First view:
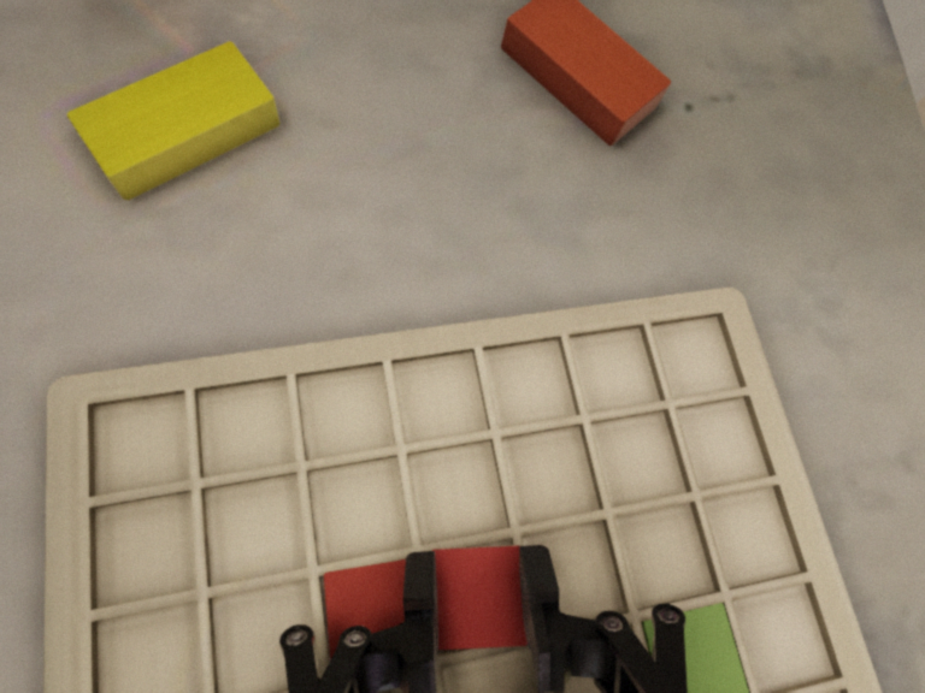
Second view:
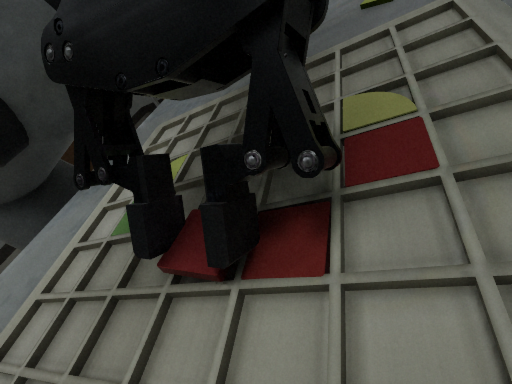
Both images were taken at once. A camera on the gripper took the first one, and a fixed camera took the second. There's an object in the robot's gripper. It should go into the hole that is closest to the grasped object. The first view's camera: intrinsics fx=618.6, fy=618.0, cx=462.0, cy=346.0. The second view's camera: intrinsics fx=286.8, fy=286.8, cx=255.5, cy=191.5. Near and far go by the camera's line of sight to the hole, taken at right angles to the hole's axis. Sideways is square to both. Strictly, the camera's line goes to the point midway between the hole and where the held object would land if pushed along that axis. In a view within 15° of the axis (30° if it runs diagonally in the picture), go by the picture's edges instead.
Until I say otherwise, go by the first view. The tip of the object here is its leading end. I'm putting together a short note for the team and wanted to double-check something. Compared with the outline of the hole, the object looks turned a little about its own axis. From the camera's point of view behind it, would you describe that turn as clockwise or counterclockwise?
Clockwise
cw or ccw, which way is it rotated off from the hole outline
cw
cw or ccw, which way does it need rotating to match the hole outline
ccw
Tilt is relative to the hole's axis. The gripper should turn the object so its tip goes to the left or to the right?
So the tip goes to the left.
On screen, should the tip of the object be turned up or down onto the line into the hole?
down
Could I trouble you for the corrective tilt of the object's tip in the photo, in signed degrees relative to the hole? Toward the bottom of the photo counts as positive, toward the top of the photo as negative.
+3.3°
